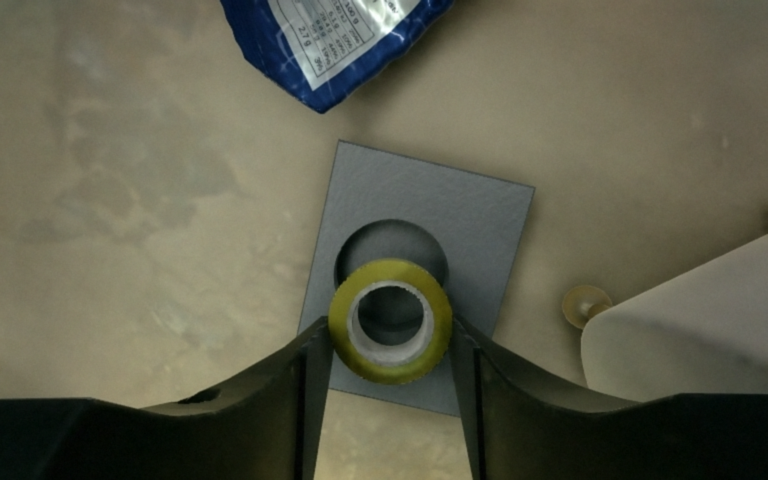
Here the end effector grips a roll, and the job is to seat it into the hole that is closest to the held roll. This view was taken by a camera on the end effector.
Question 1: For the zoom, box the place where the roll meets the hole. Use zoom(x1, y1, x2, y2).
zoom(210, 120, 530, 440)
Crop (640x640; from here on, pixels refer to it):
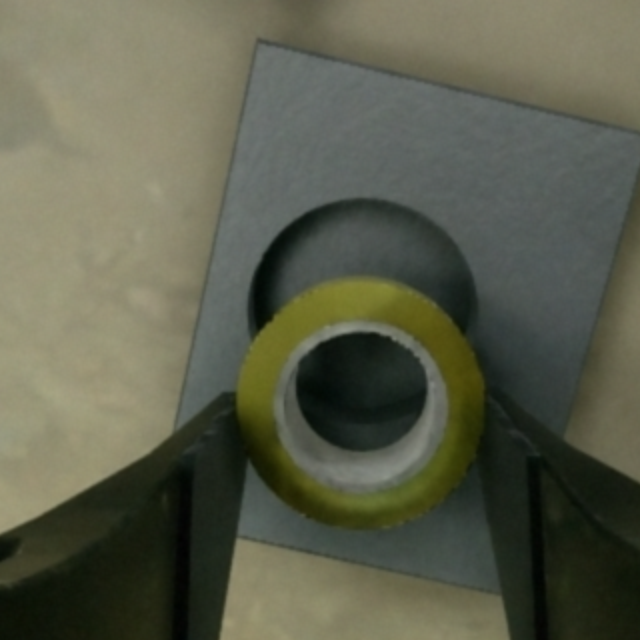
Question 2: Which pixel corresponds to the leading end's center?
(361, 386)
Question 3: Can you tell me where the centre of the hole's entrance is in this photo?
(362, 313)
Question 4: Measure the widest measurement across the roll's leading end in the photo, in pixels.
222 px
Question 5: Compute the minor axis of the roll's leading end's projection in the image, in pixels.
219 px
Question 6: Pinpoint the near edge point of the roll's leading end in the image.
(353, 275)
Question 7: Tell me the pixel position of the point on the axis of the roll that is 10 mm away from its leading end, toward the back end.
(360, 397)
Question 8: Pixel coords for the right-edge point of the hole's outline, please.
(478, 305)
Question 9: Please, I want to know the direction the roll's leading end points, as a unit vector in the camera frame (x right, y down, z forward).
[0.03, -0.02, 1.00]
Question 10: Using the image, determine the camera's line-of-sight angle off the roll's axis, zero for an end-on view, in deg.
13.4 deg
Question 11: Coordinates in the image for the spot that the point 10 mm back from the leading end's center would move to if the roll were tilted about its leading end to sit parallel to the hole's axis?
(362, 402)
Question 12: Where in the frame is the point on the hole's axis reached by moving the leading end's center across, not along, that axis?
(363, 323)
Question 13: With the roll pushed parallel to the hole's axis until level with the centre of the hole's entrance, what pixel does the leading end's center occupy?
(360, 372)
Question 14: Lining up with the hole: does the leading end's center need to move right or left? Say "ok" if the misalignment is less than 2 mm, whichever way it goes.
ok
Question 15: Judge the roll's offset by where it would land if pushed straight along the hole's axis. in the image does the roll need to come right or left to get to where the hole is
right
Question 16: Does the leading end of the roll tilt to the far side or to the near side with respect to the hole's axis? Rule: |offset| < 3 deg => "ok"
Far side
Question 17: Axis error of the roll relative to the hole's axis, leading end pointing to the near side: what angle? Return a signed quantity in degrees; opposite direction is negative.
-6.3
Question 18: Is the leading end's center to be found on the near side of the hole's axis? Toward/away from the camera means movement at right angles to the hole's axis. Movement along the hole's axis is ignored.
No
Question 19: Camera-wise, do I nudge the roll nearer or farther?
nearer
